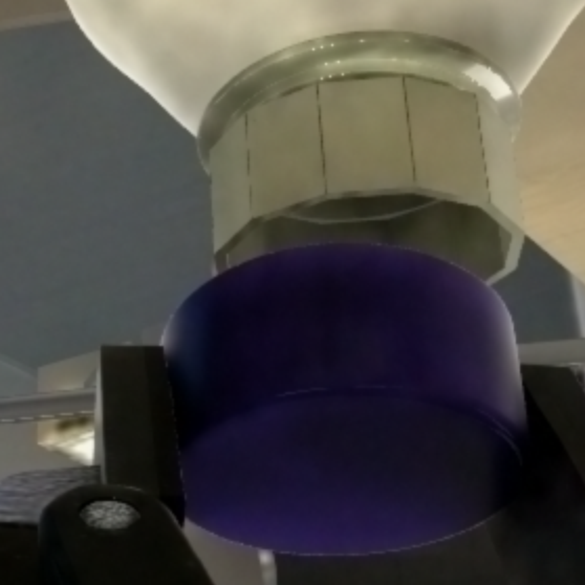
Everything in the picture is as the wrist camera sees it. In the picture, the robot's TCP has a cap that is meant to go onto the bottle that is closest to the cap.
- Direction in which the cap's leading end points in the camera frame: [0.02, -0.83, 0.56]
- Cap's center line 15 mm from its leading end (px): [340, 461]
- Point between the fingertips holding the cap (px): [323, 425]
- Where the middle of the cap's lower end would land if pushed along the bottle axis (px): [324, 264]
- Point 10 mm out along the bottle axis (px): [374, 340]
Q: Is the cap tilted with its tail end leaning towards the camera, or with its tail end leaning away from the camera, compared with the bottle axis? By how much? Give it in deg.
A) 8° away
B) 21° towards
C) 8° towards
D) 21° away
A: C
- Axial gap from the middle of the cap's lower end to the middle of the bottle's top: 10.3 mm
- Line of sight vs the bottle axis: 64°
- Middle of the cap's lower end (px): [331, 344]
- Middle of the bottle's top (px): [367, 262]
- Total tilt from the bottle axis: 8°
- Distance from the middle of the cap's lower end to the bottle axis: 5.0 mm
